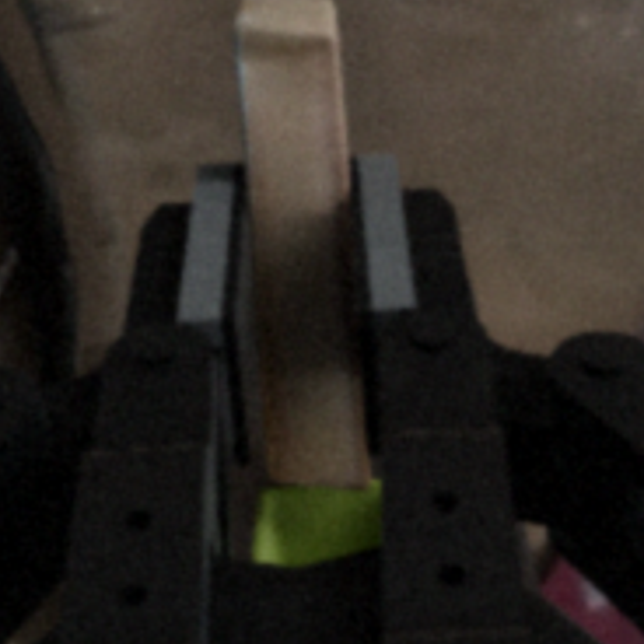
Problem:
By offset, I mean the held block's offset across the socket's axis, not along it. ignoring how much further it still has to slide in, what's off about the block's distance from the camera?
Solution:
it's too far
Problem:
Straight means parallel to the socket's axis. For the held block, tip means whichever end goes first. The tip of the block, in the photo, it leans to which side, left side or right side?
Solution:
left
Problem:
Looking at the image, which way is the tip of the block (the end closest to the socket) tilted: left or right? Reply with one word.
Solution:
left
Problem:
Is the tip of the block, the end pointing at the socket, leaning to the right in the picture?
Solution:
No
